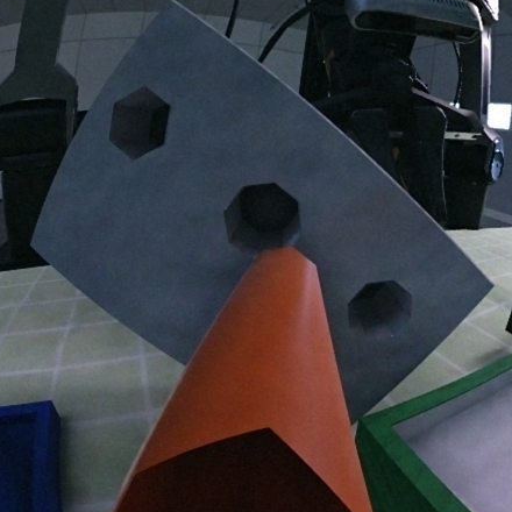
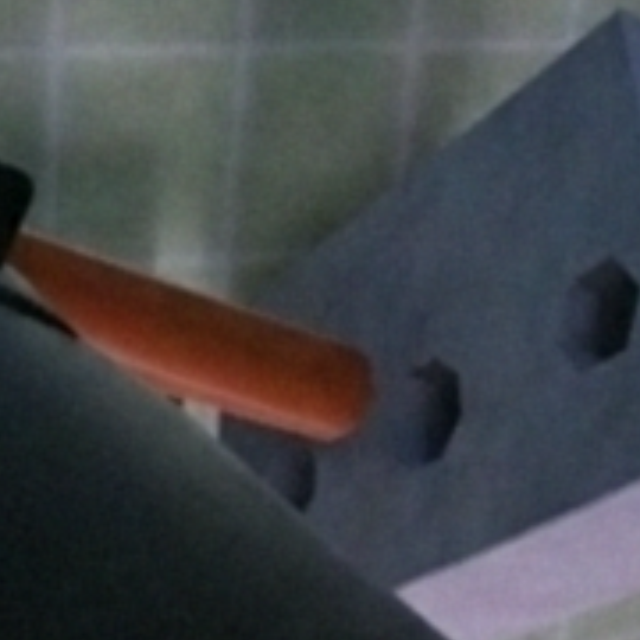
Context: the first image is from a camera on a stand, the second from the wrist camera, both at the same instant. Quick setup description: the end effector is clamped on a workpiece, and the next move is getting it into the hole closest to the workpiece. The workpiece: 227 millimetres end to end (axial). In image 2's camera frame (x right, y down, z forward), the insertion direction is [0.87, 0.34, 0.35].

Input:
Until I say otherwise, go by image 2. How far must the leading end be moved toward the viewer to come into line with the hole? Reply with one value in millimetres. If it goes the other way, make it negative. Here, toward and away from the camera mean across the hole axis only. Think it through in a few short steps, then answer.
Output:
Image 2: leading end at [339, 392], hole at [423, 415]
Image 1: leading end at [281, 283], hole at [262, 222]
Let g be the gap along the axis, d the offset away from image 2's camera, and s the offset downward in image 2
s ≈ 0.6 mm
In image 2 it looks 15.1 mm out along the axis: 0.8 g + 0.6 d = 15.1
In image 1 it looks 11.8 mm out along the axis: 0.24 g + 0.78 d - 0.57 s = 11.8
Solving: g = 9.4 mm, d = 12.7 mm
Final answer: 12.7
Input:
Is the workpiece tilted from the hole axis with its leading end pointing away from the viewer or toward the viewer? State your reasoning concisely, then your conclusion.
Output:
Leading end at [339, 392]
50 mm back along its center line: [103, 315]
If it were straight, that would be at [83, 308]
The difference has a component of 18.1 px toward the viewer
At about 2.42 px/mm, that's 18.1 / 2.42 = 7.5 mm
Its back end leans asin(7.5 / 50) = 9° that way, so its leading end points away from the viewer
Final answer: Away
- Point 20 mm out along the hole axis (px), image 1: [255, 248]
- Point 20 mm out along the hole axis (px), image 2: [329, 385]
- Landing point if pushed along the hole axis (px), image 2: [382, 405]
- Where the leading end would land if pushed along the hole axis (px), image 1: [282, 267]
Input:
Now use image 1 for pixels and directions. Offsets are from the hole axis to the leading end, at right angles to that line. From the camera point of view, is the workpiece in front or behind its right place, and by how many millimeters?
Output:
Behind, 10.9 mm
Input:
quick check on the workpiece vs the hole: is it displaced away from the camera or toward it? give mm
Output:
away from the camera, 10.9 mm
